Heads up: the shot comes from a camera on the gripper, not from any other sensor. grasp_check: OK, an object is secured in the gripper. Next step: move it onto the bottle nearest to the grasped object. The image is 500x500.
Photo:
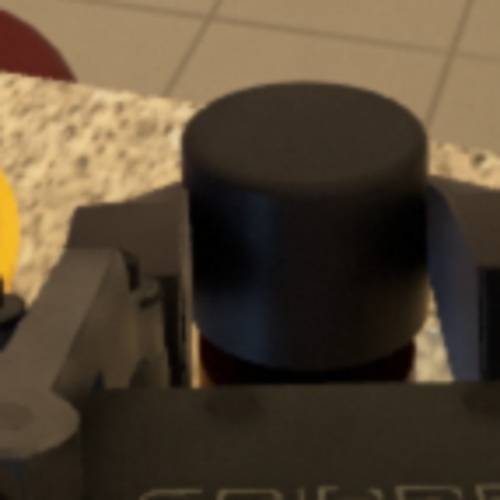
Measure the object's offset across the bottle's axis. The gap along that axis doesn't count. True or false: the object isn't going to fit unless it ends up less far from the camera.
True

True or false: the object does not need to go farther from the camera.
True

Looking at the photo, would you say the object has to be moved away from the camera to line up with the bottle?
No

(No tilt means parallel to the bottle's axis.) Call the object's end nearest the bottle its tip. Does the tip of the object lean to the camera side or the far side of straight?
It leans to the camera side, by 11°.
